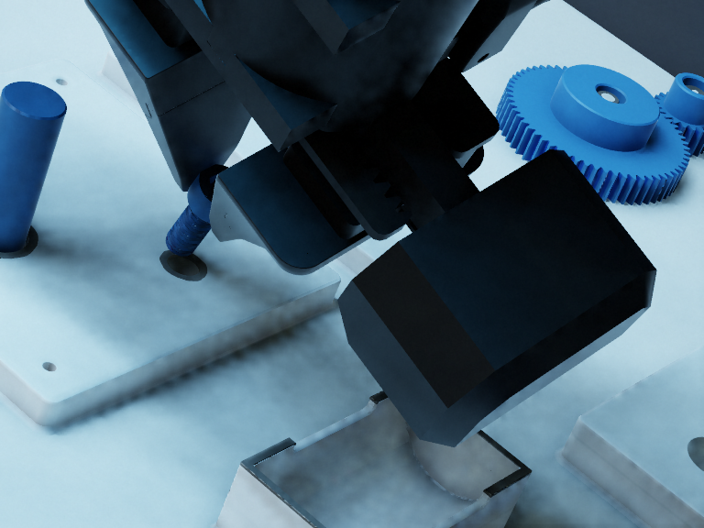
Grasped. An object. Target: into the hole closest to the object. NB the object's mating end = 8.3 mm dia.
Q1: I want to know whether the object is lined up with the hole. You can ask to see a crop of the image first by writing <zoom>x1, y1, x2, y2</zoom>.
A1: <zoom>90, 130, 250, 290</zoom>
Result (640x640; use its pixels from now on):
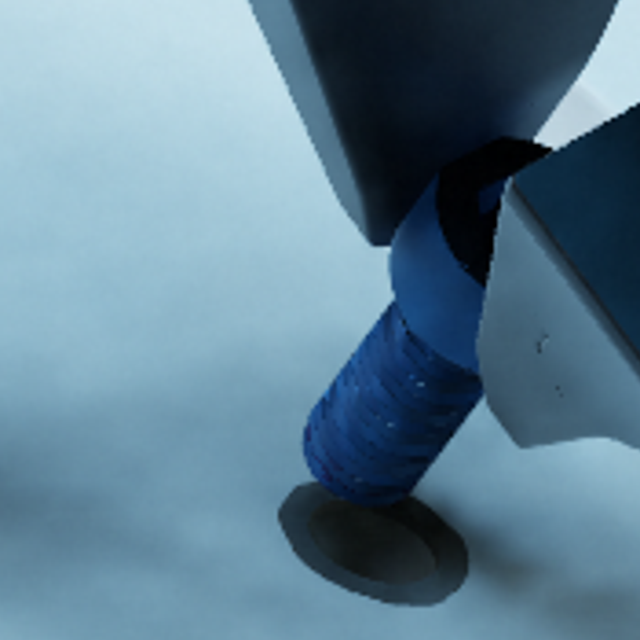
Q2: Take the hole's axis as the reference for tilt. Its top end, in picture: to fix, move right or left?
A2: left
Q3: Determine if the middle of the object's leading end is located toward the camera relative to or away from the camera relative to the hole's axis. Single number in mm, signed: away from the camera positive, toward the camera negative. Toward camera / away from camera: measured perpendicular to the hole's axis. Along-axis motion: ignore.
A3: 4.1
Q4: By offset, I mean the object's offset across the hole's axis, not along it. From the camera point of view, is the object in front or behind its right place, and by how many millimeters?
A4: Behind, 4.1 mm
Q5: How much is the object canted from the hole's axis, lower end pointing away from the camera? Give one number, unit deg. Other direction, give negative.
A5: 19
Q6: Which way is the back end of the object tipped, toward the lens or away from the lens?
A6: Toward the lens
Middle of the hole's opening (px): x=374, y=540
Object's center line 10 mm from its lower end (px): x=419, y=372
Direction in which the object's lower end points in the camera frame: [-0.43, 0.49, 0.75]
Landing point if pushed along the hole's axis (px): x=346, y=492
